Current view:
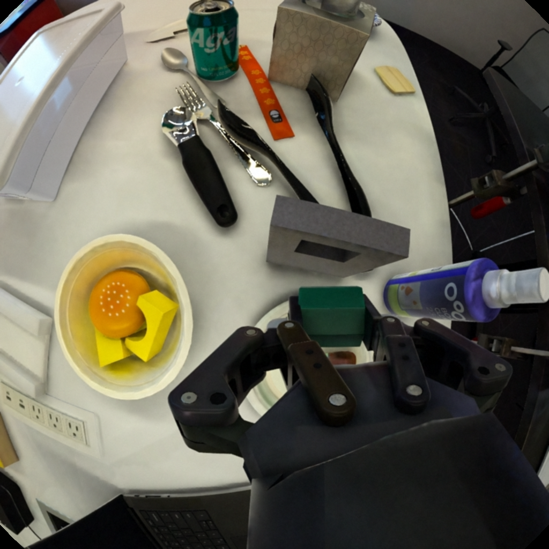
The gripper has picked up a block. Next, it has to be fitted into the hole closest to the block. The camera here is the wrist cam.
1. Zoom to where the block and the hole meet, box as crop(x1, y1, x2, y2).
crop(250, 210, 430, 390)
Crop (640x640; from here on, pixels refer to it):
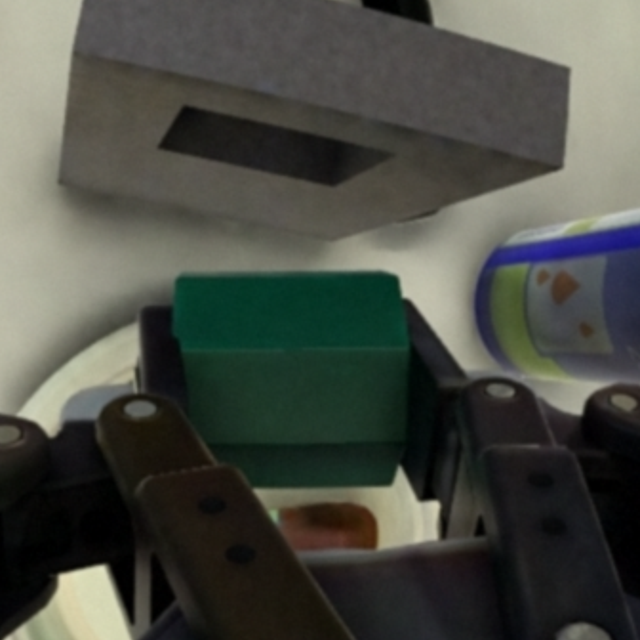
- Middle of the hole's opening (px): x=268, y=150
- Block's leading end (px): x=285, y=273
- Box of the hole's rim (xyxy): [156, 104, 399, 187]
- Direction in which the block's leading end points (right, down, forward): [-0.01, -1.00, -0.01]
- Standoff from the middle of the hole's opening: 25 mm
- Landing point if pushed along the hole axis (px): x=306, y=144
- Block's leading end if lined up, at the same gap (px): x=247, y=272

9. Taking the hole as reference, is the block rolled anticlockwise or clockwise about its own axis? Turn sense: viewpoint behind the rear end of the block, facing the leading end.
Anticlockwise

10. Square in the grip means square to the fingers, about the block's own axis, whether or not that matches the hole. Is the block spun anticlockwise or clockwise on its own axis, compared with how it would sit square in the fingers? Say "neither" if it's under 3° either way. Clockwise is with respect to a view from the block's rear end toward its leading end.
Anticlockwise

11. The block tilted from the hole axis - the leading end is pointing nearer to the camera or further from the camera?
Nearer

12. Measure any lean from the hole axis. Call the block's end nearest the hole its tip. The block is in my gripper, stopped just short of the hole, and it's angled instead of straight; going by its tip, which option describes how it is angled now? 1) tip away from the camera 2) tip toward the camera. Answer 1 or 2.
2

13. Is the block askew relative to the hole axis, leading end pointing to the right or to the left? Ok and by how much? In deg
10° left

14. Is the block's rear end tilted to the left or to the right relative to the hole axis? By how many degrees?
10° right

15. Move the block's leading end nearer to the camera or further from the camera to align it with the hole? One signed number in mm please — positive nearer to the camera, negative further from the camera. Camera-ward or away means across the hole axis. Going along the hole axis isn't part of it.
-10

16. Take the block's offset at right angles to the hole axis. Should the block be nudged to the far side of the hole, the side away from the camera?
Yes

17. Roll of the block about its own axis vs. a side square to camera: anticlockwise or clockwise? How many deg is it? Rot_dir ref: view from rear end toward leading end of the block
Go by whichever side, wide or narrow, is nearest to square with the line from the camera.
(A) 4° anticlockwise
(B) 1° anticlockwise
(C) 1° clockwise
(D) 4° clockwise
D
